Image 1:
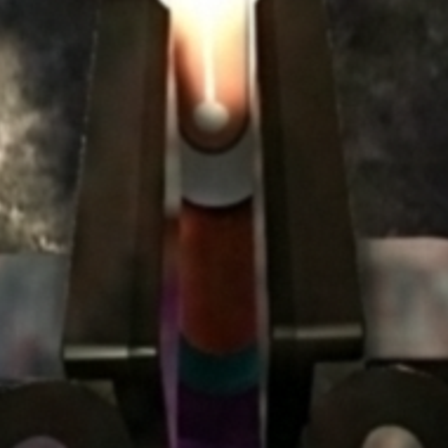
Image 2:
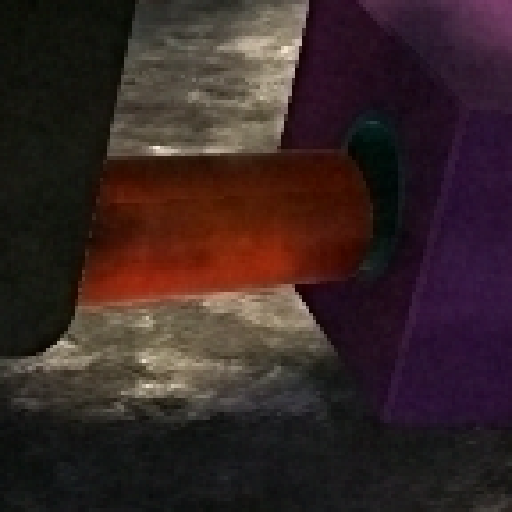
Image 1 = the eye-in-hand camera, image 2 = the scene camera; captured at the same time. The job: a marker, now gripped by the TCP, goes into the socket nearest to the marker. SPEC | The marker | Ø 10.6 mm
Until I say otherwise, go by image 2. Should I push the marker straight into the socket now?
Not yet. Swing the marker's back end 6° up in the image and 9° away from the camera, pivoting on its leading end. Shift the marker 2 mm up in the image and 1 mm toward the camera. Then guide it straight in.
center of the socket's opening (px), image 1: [216, 341]
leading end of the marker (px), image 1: [221, 317]
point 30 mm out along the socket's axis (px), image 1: [263, 167]
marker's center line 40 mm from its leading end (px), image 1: [212, 48]
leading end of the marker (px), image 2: [339, 214]
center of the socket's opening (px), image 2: [368, 195]
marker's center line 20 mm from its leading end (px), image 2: [99, 232]
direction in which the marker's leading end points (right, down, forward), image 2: [0.80, -0.13, 0.59]
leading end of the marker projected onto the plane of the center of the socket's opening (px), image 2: [362, 215]
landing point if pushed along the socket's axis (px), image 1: [218, 327]
